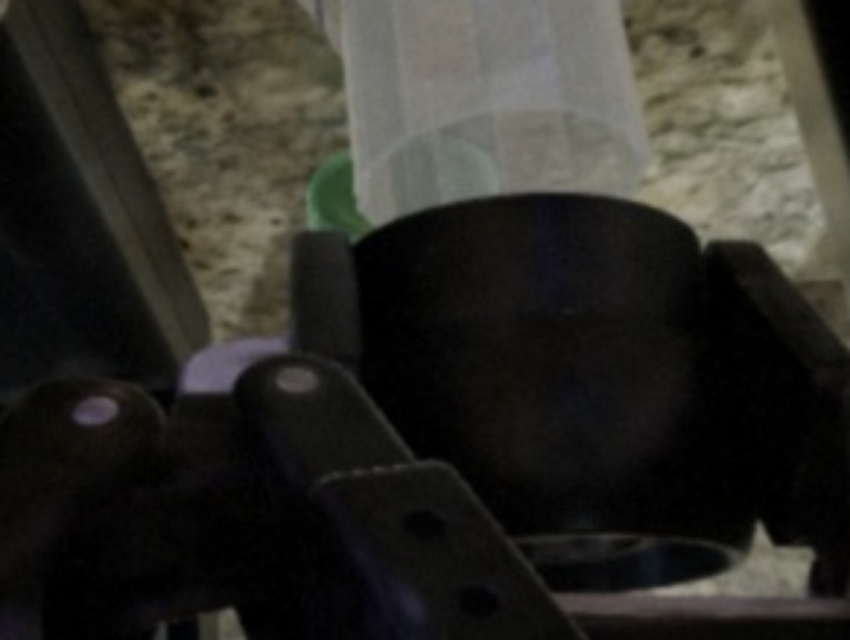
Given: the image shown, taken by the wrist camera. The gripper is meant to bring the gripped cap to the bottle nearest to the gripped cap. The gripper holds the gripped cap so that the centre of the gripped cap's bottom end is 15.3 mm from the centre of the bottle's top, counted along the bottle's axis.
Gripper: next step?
Swing the gripped cap's back end 3° to the right and 4° nearer to the camera, pivoting on its leading end. Shift the gripped cap 0.49 cm further from the camera. Then guide it straight on.
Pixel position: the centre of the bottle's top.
[500, 185]
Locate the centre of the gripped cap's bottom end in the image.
[515, 267]
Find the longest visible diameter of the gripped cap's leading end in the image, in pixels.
365
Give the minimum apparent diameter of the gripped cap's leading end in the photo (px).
133
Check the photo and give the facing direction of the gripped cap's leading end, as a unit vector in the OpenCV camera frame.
[-0.01, -0.91, 0.40]
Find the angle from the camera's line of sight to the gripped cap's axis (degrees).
68
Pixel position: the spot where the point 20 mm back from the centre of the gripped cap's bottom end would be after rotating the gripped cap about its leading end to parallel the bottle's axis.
[537, 411]
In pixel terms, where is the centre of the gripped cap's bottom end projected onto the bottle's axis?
[515, 283]
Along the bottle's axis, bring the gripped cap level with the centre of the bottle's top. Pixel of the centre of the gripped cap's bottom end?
[500, 167]
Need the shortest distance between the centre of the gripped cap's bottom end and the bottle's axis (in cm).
0.49
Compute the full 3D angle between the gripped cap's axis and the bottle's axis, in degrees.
5
